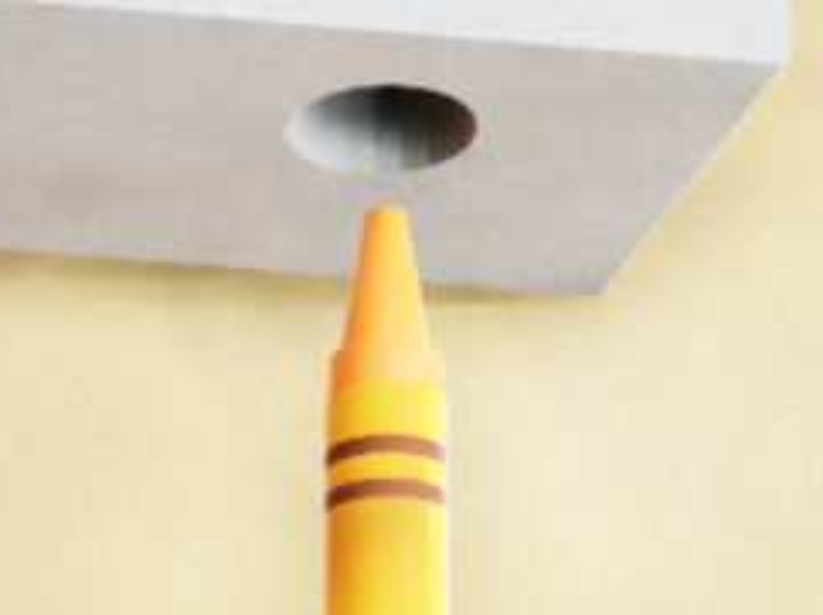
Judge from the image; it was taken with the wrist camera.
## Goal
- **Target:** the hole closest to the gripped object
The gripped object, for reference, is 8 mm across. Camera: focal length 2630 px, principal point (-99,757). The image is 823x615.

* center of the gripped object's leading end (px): (384,209)
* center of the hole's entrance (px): (381,131)
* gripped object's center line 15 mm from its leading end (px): (385,417)
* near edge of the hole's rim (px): (381,84)
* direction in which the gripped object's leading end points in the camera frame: [0.04, -0.97, 0.23]
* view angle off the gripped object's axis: 65 degrees
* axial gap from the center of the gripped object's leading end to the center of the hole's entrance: 5.1 mm
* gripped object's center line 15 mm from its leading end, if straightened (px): (382,416)
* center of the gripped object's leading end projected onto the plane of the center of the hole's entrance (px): (385,141)
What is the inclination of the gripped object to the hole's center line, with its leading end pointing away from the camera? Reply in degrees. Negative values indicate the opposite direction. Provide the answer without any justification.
-1
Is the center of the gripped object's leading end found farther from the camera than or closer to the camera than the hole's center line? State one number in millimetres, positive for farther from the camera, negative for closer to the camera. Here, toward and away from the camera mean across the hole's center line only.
1.6
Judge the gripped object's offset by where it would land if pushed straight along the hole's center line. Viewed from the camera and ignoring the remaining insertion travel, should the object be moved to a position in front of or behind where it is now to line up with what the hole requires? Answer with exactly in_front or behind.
in_front
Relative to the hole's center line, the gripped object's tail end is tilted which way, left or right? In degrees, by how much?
1 degree right
